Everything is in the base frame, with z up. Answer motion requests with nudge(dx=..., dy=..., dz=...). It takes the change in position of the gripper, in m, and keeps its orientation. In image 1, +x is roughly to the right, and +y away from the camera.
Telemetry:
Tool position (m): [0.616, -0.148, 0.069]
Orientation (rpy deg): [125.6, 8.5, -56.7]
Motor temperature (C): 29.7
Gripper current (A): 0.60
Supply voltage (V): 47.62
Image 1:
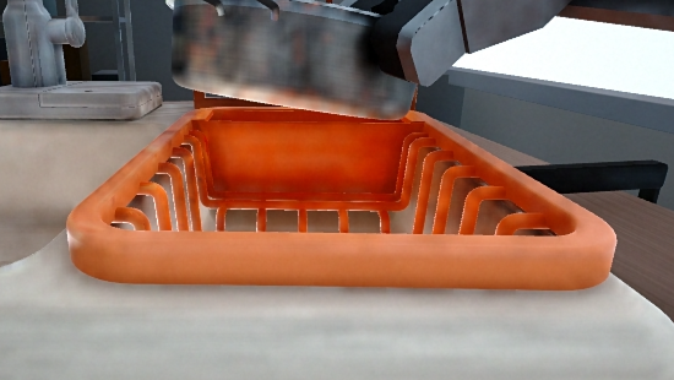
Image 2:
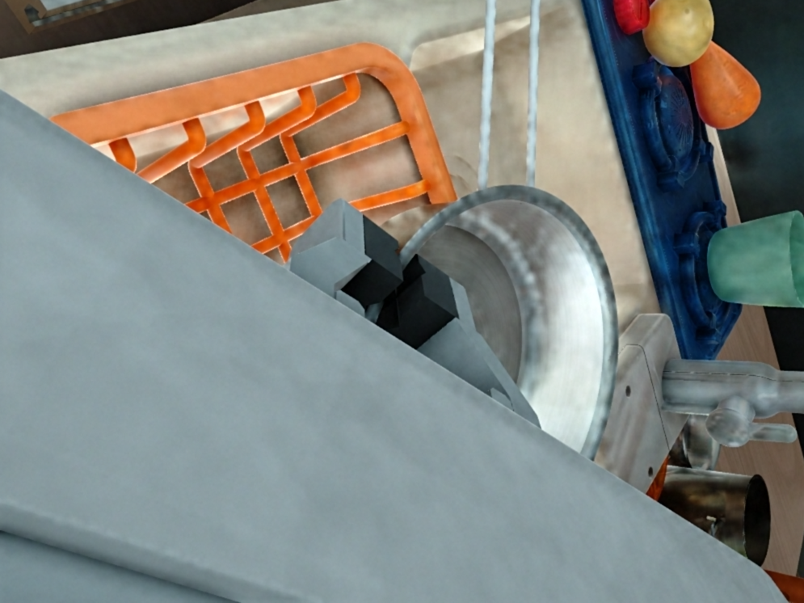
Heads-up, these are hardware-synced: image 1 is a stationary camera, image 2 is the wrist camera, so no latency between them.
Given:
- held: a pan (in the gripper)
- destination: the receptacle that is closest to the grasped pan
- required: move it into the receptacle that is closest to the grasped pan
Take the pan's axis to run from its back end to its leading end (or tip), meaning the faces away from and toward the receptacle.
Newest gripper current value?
0.60 A

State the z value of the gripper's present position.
0.069

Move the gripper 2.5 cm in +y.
nudge(dx=0.000, dy=0.025, dz=0.000)
